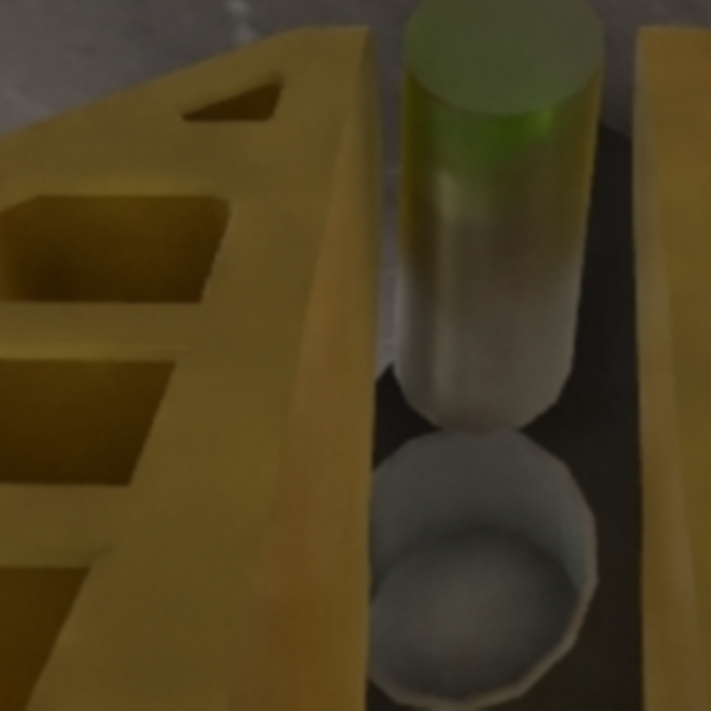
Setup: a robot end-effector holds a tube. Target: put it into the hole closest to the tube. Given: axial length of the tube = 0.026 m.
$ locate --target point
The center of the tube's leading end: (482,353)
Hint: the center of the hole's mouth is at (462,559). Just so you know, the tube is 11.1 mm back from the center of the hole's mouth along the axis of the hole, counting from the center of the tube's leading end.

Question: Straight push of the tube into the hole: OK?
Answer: Not yet. Tilt the tube's tail end 5.8° left and 6.0° to the near side, pivoting on its leading end. Shift the tube 2.7 mm left and 7.2 mm to the near side. Then guide it straight in.
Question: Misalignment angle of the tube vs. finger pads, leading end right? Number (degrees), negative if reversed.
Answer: -3.2
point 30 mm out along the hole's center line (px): (429,284)
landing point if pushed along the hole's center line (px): (491,445)
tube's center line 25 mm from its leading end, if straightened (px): (458,97)
